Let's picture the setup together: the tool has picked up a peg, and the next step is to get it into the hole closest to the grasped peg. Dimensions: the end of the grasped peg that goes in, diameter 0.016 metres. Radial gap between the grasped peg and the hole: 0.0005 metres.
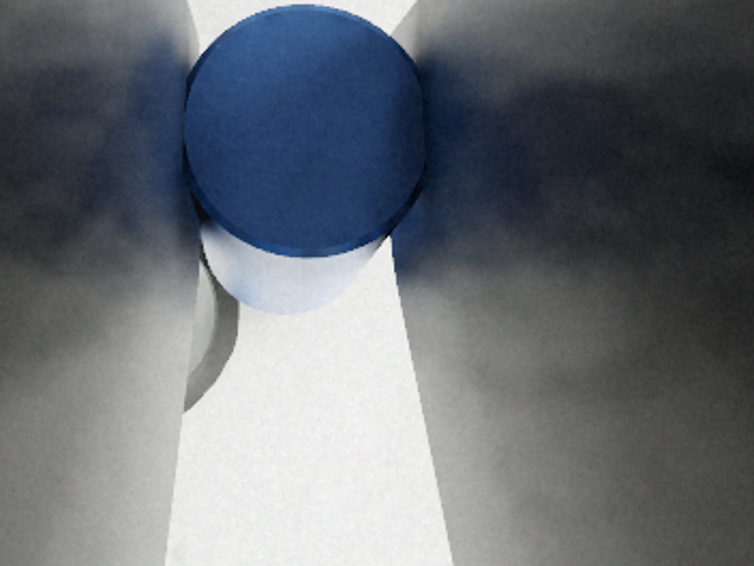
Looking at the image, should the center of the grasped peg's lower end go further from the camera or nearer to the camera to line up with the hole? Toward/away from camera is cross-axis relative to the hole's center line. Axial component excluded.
nearer
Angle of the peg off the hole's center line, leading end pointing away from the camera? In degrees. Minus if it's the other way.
20
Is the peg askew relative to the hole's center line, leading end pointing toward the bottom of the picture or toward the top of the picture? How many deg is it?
down, 6°
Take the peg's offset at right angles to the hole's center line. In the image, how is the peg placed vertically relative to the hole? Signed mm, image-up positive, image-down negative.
+8 mm
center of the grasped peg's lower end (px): [285, 233]
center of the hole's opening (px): [133, 314]
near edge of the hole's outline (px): [45, 316]
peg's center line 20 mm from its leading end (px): [292, 202]
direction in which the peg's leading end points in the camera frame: [-0.05, 0.14, 0.99]
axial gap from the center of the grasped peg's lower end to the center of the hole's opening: 6 mm
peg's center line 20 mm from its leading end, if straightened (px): [374, 225]
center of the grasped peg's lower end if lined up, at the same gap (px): [150, 315]
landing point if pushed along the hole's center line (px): [264, 235]
